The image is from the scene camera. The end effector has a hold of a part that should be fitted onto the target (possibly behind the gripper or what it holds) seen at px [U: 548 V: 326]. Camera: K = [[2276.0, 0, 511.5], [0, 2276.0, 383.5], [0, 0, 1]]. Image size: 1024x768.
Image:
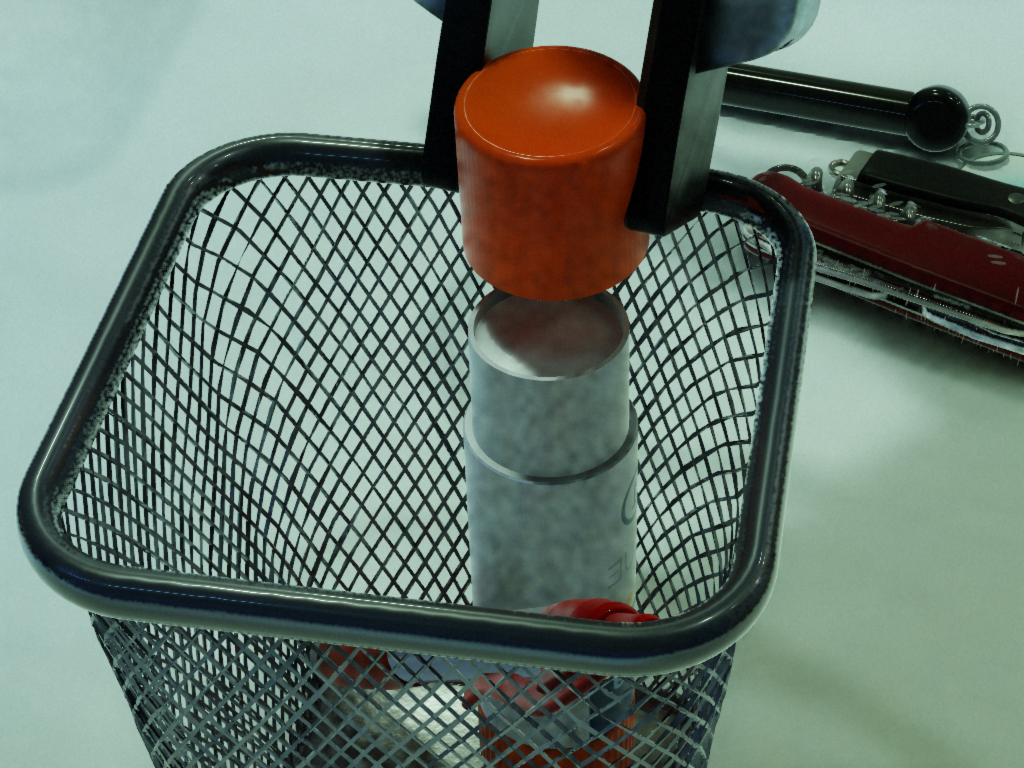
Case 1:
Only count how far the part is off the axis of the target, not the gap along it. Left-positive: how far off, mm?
-1 mm
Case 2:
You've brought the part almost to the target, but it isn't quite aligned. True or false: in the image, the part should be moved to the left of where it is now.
True
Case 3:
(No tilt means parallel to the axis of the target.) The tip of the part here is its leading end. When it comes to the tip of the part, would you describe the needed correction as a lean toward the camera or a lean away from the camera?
Toward
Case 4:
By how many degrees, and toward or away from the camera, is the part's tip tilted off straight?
4 degrees, away from the camera.
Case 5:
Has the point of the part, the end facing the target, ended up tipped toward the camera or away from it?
Away from it
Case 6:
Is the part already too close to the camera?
No
